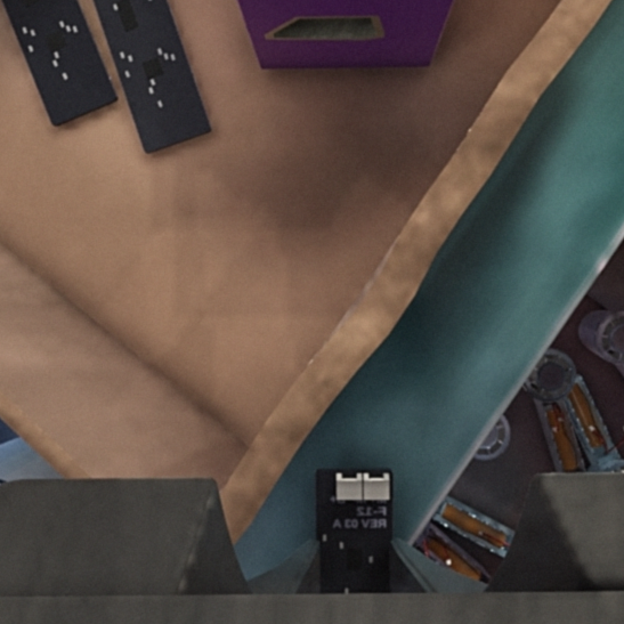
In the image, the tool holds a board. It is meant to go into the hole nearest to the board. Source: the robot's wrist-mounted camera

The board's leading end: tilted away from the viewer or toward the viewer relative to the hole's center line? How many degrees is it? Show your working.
If it were straight, the board would be seen about 106° from end-on
It's seen about 116° from end-on
Its back end leans 116 - 106 = 10° away from the viewer, so its leading end points toward the viewer
Final answer: Toward, 10°

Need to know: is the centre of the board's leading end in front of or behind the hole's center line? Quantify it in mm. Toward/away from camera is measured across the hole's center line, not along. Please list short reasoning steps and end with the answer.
Leading end at (354,472), hole at (324,29)
Gap along the axis ≈ 108.0 mm
Pushed straight in, it lands at (349,47)
Its miss has a component of 18.6 px away from the viewer
Scale that way ≈ 1.83 px/mm
Offset = 18.6 / 1.83 = 10.2 mm
Final answer: Behind, 10.2 mm

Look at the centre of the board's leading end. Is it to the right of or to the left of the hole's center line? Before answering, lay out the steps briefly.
Leading end at (354,472), hole at (324,29)
Gap along the axis ≈ 108.0 mm
Pushed straight in, it lands at (349,47)
Its miss has a component of 24.9 px to the right
Scale that way ≈ 4.01 px/mm
Offset = 24.9 / 4.01 = 6.2 mm
Final answer: Right
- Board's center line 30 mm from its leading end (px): (354,583)
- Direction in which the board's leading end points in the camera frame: [-0.01, -0.99, -0.12]
